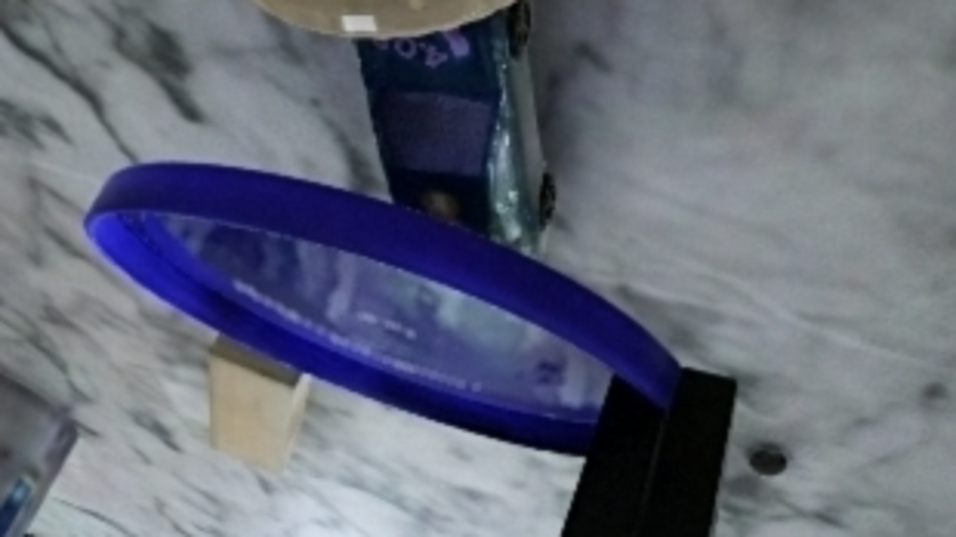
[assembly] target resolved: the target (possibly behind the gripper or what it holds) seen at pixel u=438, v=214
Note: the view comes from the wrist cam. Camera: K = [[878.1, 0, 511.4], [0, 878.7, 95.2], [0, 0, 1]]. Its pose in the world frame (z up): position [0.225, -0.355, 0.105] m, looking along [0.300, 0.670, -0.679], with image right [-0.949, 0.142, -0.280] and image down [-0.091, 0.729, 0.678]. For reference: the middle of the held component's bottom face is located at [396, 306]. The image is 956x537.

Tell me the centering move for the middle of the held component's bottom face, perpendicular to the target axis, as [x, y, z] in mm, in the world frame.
[0.6, 1.5, 0.0]
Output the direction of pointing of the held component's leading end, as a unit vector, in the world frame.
[-0.07, -0.23, -0.97]
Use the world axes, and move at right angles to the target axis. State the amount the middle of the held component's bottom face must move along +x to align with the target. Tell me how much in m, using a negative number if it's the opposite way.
0.0006
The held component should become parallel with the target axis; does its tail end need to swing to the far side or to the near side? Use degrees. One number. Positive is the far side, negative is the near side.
-14
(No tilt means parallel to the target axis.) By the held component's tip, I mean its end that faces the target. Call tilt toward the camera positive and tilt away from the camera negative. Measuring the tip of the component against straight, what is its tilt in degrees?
+14°
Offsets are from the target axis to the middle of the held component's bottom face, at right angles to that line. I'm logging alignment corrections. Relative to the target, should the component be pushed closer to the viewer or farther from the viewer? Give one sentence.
It should be pushed farther from the viewer.
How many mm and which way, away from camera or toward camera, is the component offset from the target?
1.6 mm toward the camera.
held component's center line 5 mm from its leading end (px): [384, 339]
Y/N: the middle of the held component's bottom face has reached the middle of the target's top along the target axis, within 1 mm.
no
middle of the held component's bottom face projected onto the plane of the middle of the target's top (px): [440, 208]
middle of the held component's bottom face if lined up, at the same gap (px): [395, 312]
